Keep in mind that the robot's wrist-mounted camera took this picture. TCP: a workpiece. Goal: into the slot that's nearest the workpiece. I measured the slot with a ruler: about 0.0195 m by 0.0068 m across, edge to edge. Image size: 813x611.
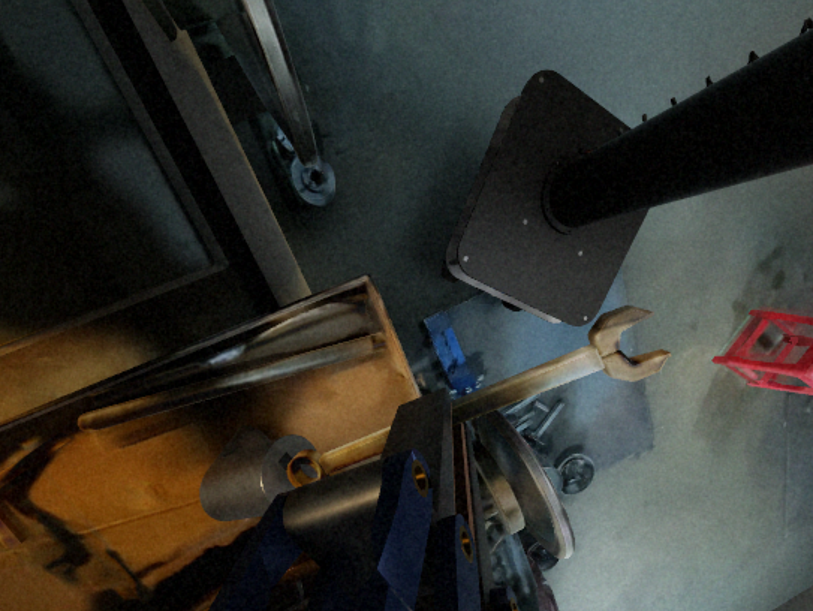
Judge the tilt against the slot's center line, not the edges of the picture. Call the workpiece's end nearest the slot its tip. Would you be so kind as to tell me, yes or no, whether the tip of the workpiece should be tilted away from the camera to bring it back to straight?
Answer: Yes

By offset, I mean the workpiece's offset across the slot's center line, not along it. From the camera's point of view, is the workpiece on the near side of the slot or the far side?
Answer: The near side.

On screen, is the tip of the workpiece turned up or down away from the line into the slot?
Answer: down

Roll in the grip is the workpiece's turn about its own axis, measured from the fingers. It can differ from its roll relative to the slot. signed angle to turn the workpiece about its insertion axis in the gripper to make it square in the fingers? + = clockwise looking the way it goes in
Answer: -10°

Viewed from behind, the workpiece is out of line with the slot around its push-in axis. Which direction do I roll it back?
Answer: Counterclockwise

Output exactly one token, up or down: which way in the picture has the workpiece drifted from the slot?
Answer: down

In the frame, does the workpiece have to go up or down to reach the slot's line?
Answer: It has to go up in the frame.
